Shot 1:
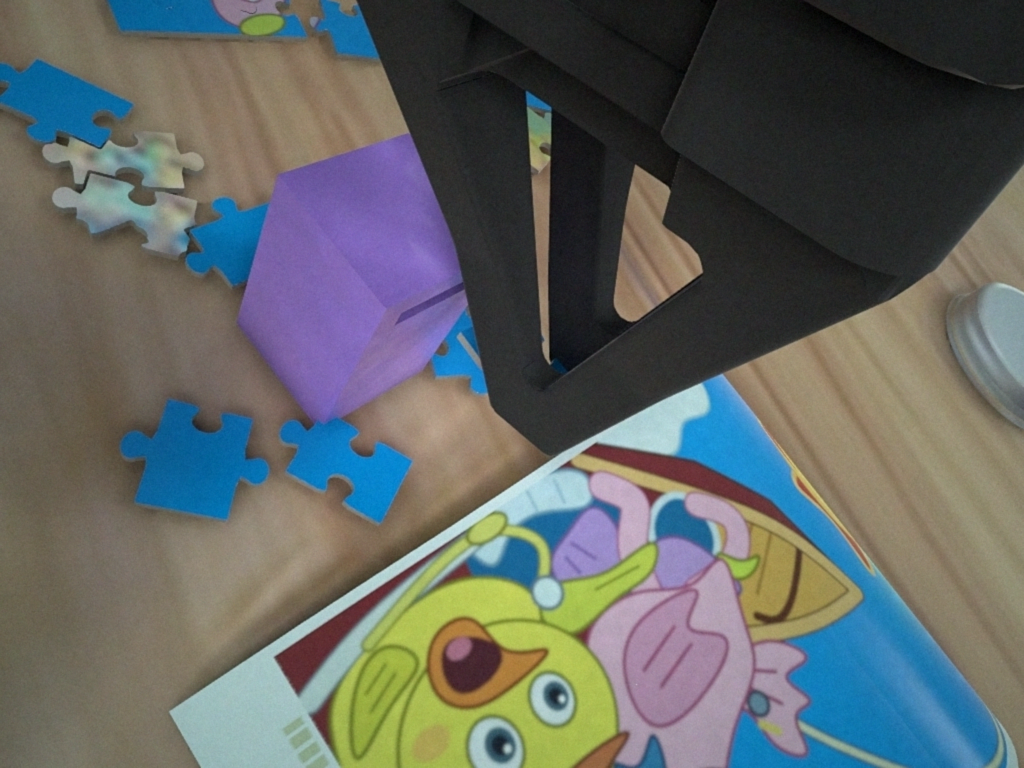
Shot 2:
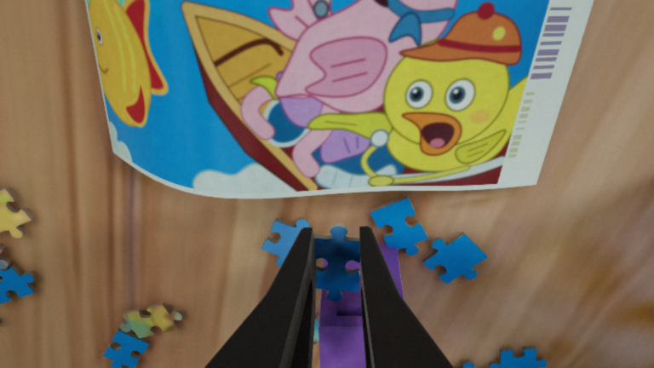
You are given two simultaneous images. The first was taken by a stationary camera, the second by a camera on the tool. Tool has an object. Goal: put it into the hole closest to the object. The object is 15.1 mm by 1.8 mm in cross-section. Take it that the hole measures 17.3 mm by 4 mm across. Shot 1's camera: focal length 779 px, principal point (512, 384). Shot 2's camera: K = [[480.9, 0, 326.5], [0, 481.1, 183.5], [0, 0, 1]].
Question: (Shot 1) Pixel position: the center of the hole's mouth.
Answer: (435, 300)
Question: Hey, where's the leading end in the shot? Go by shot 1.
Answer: (473, 299)
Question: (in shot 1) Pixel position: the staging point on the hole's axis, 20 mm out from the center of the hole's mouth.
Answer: (509, 390)
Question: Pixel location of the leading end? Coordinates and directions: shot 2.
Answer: (334, 299)
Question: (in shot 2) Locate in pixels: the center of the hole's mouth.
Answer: (363, 311)
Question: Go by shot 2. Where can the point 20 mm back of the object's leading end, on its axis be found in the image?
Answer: (337, 251)
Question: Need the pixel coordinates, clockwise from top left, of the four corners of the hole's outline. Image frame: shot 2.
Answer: (336, 306), (389, 307), (390, 316), (336, 315)
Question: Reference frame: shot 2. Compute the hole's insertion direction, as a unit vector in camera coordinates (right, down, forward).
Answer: [0.02, 0.87, 0.50]
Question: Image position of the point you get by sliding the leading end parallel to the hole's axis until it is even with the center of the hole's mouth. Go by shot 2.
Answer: (334, 304)
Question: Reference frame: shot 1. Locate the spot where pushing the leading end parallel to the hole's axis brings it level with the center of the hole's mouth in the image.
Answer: (466, 291)
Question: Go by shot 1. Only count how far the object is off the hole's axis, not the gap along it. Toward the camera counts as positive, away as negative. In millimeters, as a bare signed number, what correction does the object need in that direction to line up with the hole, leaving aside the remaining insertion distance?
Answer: 8.5
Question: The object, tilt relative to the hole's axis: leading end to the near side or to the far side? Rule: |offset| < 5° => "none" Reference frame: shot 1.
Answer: none
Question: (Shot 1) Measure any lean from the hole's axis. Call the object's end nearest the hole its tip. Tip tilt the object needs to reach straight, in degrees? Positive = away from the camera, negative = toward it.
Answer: -3°
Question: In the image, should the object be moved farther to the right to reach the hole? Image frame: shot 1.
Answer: No
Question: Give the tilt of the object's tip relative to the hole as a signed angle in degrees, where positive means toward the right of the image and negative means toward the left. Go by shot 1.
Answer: +3°
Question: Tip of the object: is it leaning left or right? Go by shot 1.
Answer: Right.
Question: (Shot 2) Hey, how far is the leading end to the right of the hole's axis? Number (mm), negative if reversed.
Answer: -9.4
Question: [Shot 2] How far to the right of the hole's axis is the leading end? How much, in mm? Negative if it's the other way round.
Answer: -9.4
